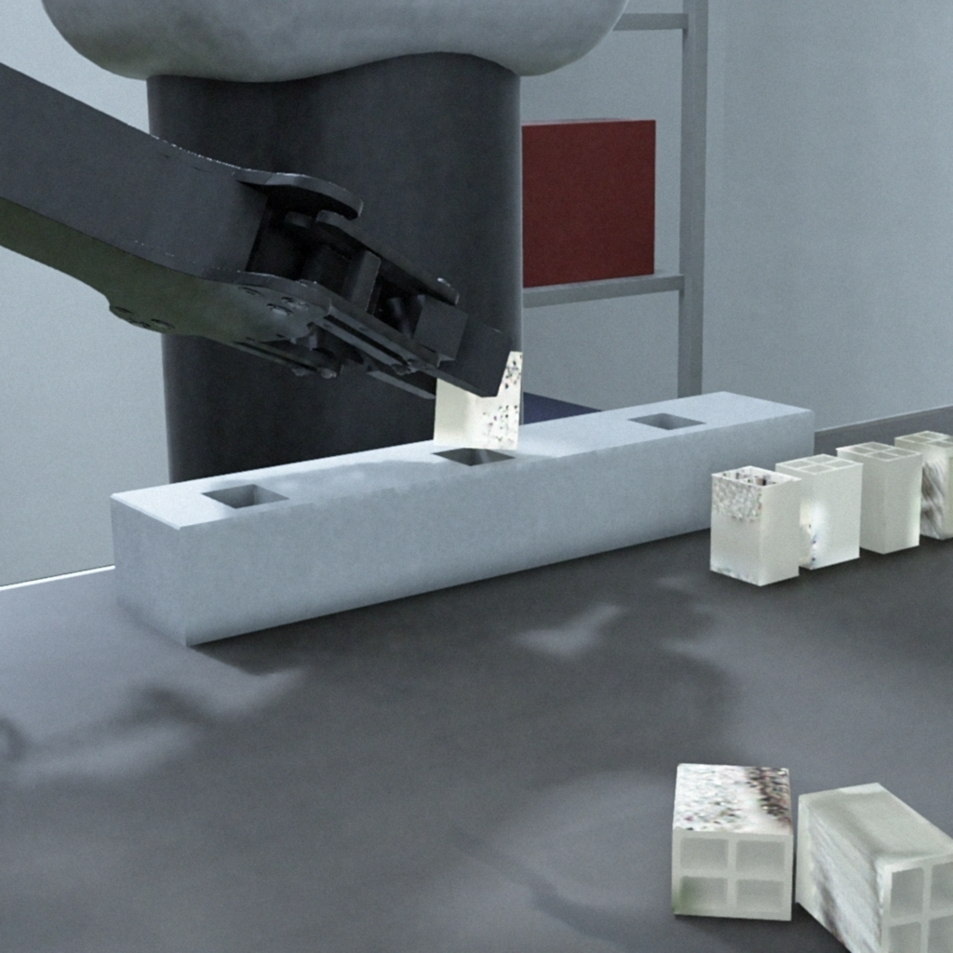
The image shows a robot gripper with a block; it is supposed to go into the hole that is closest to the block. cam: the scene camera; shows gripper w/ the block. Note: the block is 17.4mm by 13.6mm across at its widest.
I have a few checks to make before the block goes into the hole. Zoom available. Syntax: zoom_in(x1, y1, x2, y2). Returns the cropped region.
zoom_in(420, 360, 580, 520)
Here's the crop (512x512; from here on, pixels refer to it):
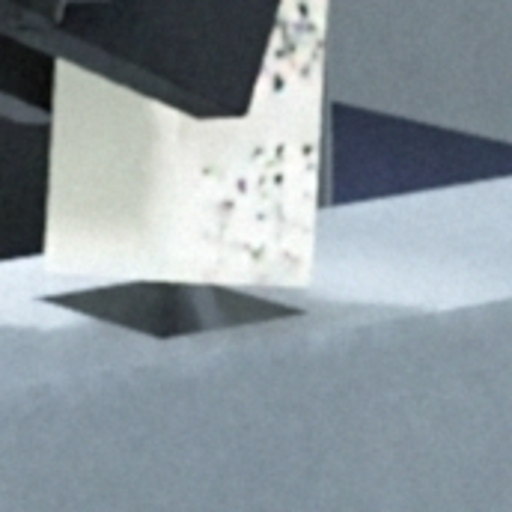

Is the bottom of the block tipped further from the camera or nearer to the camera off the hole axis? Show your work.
If it were straight, the block would be seen about 77° from end-on
It's seen about 89° from end-on
Its upper end leans 89 - 77 = 12° further from the camera, so its bottom points nearer to the camera
Answer: Nearer

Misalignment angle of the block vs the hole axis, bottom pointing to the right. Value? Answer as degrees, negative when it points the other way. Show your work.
Bottom at (176, 279)
10 mm back along its center line: (184, 150)
If it were straight, that would be at (174, 153)
The difference has a component of 9.2 px to the right
At about 12.91 px/mm, that's 9.2 / 12.91 = 0.7 mm
Its upper end leans asin(0.7 / 10) = 4° that way, so its bottom points to the left
Answer: -4

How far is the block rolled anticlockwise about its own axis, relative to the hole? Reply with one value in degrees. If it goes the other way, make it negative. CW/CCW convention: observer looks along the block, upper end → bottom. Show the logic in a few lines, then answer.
Across its bottom, its midline runs from (106, 275) to (246, 282)
Matched to the hole, that would run from (105, 275) to (247, 282)
So it's rolled about 1° anticlockwise
Answer: 1

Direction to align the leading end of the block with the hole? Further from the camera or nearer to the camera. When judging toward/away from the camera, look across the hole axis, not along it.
Further

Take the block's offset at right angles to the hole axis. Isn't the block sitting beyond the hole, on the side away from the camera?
No
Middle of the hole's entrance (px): (170, 305)
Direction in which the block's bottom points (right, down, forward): [-0.06, 1.00, 0.03]
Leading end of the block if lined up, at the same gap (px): (169, 274)
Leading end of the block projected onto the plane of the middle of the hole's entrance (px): (177, 309)
